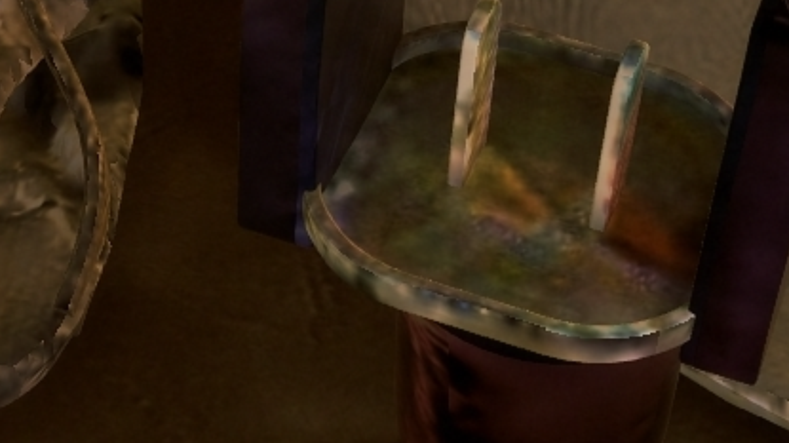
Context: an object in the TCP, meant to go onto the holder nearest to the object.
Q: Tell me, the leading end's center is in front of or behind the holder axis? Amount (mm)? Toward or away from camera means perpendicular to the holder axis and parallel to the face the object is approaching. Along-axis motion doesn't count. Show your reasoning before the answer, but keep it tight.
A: Leading end at [534, 195], holder at [552, 236]
Gap along the axis ≈ 6.6 mm
Pushed straight on, it lands at [528, 248]
Its miss has a component of 14.6 px toward the viewer
Scale that way ≈ 8.17 px/mm
Offset = 14.6 / 8.17 = 1.8 mm
Final answer: in front, 1.8 mm
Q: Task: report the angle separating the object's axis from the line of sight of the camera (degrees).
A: 45 degrees
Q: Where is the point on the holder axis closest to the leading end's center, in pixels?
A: [558, 183]
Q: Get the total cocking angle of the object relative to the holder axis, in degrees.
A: 1 degree
